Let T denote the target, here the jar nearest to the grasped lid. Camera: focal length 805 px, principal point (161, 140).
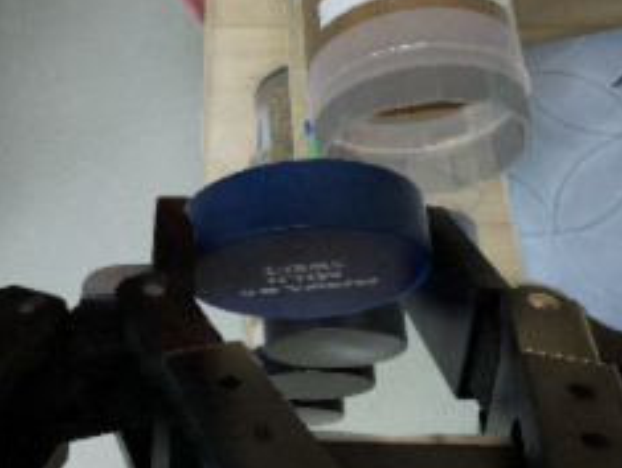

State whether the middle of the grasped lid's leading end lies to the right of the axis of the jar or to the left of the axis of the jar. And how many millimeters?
Left, 25.6 mm

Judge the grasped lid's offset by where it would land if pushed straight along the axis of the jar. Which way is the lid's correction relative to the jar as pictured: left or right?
Right

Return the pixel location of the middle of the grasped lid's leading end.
(300, 217)

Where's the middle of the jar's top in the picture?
(423, 153)

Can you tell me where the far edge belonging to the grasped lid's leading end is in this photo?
(312, 262)

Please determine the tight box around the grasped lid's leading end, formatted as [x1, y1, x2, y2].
[180, 157, 424, 263]

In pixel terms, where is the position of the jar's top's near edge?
(424, 98)

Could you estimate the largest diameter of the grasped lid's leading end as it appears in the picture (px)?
244 px

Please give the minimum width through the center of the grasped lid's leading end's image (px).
104 px

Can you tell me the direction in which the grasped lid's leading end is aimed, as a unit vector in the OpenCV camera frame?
[0.00, -0.85, 0.52]

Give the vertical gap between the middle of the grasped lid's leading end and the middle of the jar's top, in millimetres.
12.6 mm

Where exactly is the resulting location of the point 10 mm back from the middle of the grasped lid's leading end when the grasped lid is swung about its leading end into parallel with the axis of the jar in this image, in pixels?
(303, 264)

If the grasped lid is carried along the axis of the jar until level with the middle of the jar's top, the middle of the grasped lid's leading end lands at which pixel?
(296, 162)
